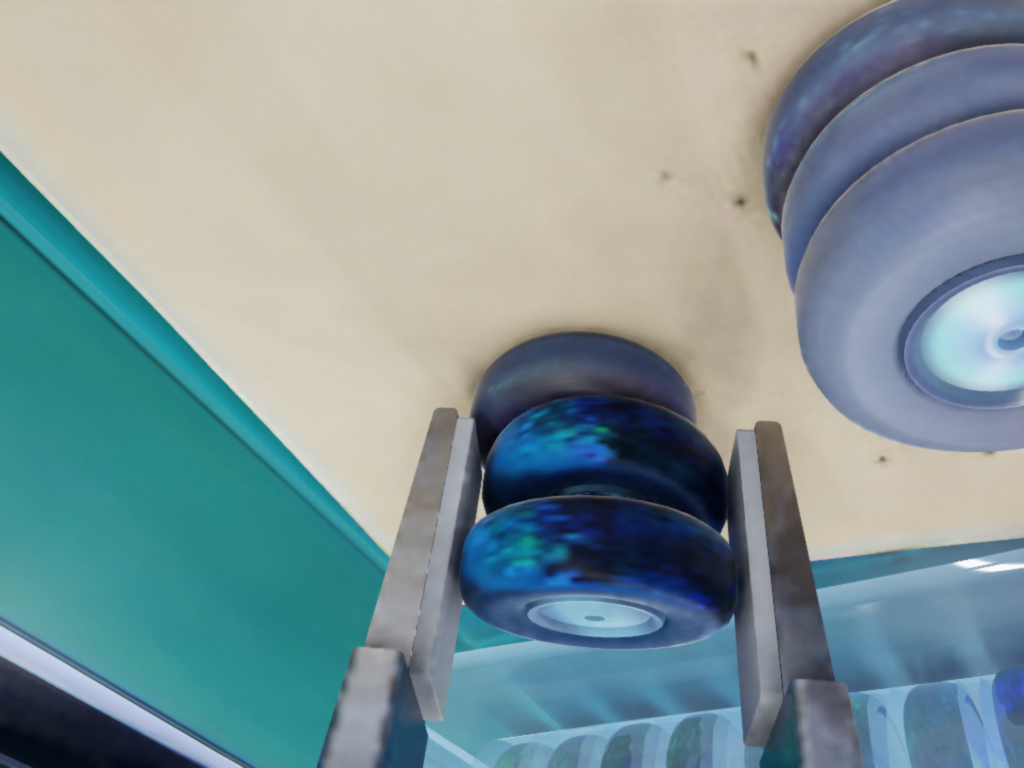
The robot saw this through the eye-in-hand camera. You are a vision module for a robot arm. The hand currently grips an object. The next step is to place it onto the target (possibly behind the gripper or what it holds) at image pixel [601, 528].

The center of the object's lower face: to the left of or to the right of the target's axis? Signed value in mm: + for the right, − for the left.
-0.4

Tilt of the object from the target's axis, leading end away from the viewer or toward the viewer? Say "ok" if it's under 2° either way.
Toward

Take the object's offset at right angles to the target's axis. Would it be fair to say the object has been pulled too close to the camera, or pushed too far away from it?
pulled

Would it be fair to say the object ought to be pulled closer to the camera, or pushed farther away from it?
pushed

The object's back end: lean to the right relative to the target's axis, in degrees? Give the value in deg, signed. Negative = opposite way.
+1

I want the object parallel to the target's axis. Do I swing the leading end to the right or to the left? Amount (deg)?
Right, 1°

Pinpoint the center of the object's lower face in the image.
[598, 536]

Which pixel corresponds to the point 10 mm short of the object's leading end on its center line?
[595, 596]

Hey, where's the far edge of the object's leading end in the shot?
[595, 574]

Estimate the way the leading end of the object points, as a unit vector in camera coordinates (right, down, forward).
[0.09, -0.87, 0.48]

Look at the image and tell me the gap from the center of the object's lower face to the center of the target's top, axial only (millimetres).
6.9 mm

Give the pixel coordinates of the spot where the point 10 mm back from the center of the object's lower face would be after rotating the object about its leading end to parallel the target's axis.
[595, 590]

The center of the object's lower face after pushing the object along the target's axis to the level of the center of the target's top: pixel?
[601, 502]

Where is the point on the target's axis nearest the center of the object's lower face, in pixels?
[599, 561]

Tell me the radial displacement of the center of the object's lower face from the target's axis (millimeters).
7.6 mm
